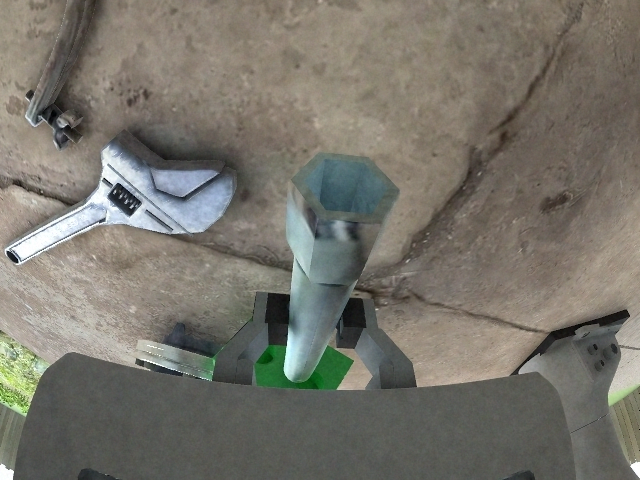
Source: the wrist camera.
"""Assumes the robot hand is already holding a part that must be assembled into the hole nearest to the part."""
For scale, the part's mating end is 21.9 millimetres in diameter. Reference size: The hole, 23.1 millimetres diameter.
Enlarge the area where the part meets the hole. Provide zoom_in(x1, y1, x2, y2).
zoom_in(230, 300, 370, 440)
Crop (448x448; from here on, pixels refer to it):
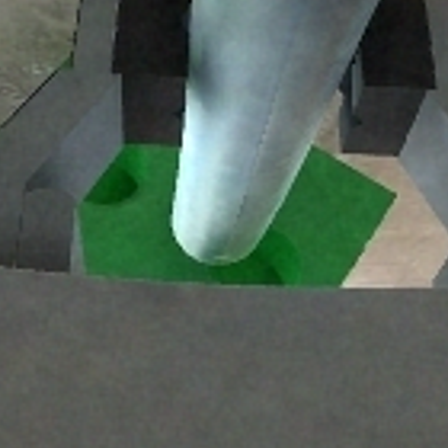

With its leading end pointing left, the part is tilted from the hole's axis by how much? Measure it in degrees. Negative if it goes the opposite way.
0

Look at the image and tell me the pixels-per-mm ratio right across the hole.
4.1

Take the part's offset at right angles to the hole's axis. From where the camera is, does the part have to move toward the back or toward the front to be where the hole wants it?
front

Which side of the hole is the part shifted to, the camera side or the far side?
The far side, 1 mm.

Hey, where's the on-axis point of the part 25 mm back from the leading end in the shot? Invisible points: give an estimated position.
[224, 196]

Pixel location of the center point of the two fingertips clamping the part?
[267, 4]

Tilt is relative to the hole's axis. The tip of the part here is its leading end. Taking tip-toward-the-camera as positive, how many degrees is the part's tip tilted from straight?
-11 degrees

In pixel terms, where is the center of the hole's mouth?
[255, 265]

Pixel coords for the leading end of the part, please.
[217, 221]

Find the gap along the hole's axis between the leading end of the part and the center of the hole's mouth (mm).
14

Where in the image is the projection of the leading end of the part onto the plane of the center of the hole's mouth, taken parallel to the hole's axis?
[210, 243]

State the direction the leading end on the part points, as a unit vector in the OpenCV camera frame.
[-0.12, 0.59, 0.80]

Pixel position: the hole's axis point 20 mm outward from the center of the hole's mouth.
[269, 235]

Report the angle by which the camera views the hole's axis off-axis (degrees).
23
